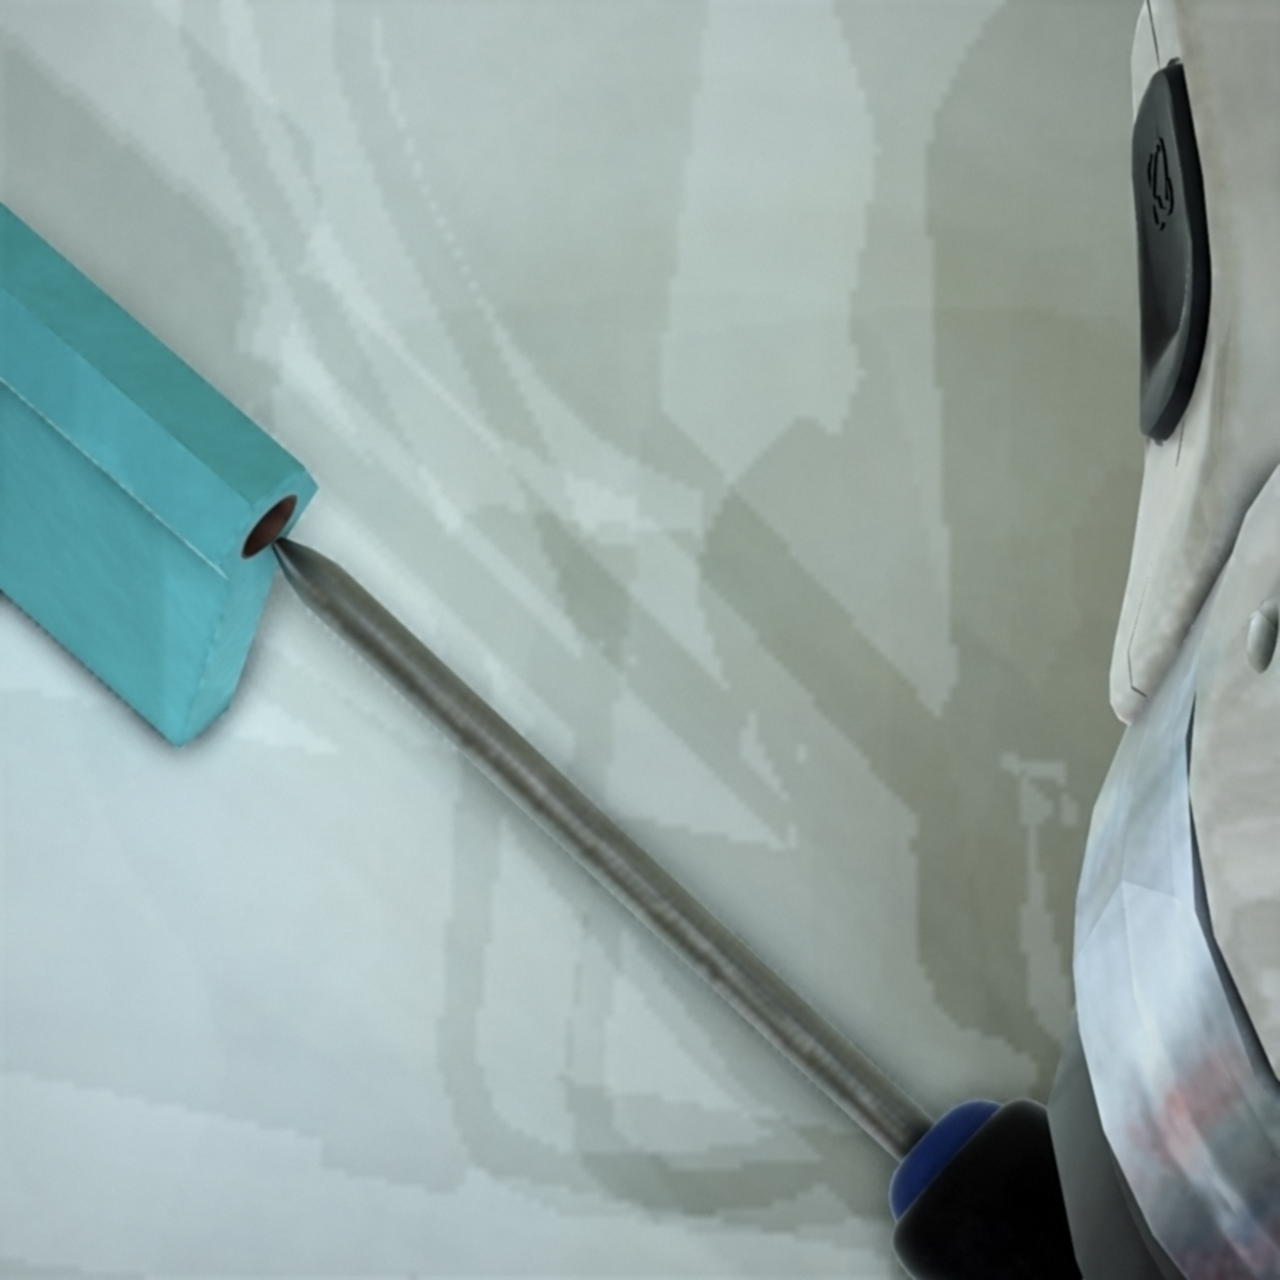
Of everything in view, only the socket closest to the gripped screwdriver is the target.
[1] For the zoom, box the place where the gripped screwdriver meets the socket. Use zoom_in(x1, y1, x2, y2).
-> zoom_in(210, 410, 430, 630)
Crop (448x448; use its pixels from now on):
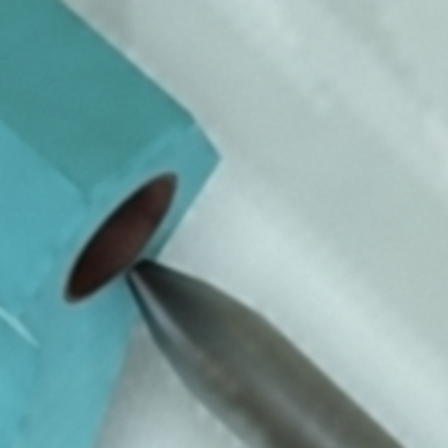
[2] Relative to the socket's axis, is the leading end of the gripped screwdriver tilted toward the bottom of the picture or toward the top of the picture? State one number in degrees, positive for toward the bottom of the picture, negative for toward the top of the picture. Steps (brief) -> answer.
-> Leading end at [133, 267]
10 mm back along its center line: [260, 383]
If it were straight, that would be at [260, 379]
The difference has a component of 3.8 px toward the bottom of the picture
At about 17.58 px/mm, that's 3.8 / 17.58 = 0.2 mm
Its tail end leans asin(0.2 / 10) = 1° that way, so its leading end points toward the top of the picture
Answer: -1
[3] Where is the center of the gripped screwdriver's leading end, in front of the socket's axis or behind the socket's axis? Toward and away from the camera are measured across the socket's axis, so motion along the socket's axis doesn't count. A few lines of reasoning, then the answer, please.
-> Leading end at [133, 267], socket at [120, 238]
Gap along the axis ≈ 0.3 mm
Pushed straight in, it lands at [129, 264]
Its miss has a component of 24.0 px away from the viewer
Scale that way ≈ 4.98 px/mm
Offset = 24.0 / 4.98 = 4.8 mm
Answer: Behind
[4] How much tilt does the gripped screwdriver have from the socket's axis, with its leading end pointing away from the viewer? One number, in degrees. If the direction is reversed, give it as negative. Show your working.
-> If it were straight, the gripped screwdriver would be seen about 74° from end-on
It's seen about 78° from end-on
Its tail end leans 78 - 74 = 4° away from the viewer, so its leading end points toward the viewer
Answer: -4
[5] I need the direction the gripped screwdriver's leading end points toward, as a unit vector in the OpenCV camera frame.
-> [-0.73, -0.66, 0.15]
